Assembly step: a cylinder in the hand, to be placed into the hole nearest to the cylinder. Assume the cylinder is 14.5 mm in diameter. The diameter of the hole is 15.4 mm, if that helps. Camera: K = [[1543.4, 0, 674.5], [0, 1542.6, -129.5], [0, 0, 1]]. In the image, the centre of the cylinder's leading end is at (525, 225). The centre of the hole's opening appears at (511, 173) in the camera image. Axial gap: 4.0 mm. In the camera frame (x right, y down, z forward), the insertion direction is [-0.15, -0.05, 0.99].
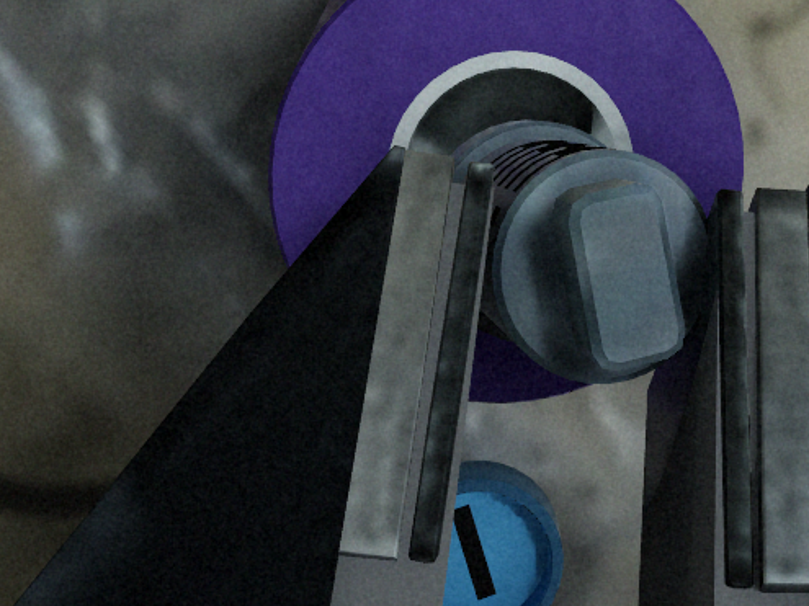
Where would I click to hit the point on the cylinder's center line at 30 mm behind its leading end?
(625, 274)

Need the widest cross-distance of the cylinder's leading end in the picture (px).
214 px

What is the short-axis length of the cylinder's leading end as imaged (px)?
203 px

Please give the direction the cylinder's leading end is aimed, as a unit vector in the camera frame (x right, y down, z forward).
[-0.26, 0.13, 0.96]

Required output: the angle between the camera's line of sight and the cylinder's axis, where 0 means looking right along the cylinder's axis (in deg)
11°

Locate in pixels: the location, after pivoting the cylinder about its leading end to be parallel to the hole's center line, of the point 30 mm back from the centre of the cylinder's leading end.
(558, 390)

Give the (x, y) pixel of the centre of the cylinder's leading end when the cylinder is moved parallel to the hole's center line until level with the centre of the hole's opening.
(522, 210)

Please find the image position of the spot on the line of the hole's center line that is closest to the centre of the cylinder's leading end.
(514, 187)

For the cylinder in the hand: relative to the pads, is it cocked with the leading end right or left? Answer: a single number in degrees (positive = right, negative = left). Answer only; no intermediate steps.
-9

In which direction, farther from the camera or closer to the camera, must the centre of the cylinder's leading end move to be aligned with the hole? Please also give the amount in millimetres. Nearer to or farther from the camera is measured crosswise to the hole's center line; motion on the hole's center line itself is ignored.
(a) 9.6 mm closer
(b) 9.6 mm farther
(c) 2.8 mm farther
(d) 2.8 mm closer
d

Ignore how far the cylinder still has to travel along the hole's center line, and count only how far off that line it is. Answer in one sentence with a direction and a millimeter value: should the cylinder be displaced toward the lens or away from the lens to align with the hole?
It should be displaced 2.8 mm toward the lens.

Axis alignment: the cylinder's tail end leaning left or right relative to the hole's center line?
Right

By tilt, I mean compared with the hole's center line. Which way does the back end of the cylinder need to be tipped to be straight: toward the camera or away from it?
The back end needs to be tipped away from the camera.

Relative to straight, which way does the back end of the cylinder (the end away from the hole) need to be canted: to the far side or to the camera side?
Far side
